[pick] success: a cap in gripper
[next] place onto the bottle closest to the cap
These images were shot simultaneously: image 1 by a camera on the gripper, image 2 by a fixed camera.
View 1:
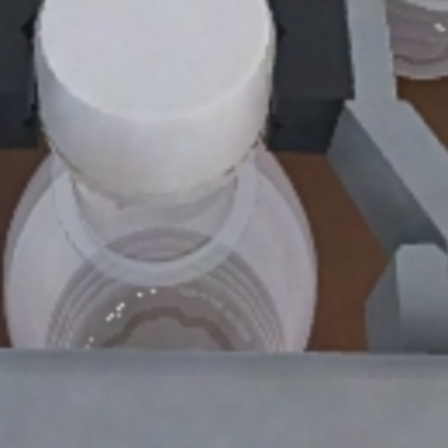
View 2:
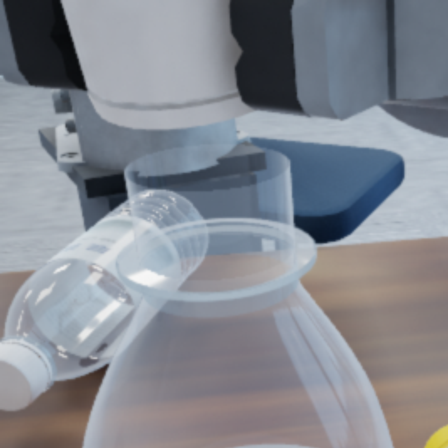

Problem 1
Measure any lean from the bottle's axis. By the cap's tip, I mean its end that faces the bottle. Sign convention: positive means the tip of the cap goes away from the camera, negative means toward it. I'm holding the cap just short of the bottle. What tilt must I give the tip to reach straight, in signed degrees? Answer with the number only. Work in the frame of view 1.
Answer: 10.3
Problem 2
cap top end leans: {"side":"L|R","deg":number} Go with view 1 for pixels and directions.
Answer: {"side":"R","deg":1.6}
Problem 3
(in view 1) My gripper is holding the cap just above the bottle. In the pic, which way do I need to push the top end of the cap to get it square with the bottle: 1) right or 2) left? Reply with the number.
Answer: 2
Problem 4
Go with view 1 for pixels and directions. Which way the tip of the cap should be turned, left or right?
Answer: It should be turned to the right.
